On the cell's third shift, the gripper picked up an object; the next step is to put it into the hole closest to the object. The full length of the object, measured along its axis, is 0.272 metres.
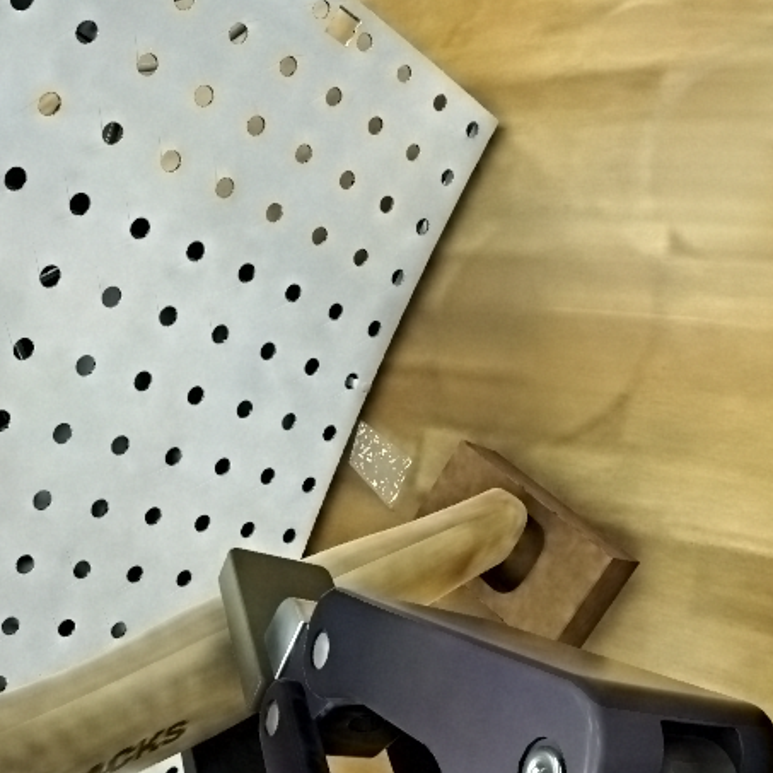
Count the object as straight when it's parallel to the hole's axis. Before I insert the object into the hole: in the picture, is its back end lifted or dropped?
Dropped

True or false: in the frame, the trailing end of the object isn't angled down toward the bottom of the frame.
False

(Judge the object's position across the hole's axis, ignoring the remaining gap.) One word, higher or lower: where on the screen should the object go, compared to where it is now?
lower

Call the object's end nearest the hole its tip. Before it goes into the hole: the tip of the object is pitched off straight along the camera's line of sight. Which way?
Away from the lens

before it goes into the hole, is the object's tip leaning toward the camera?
no

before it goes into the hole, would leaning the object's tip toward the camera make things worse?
no
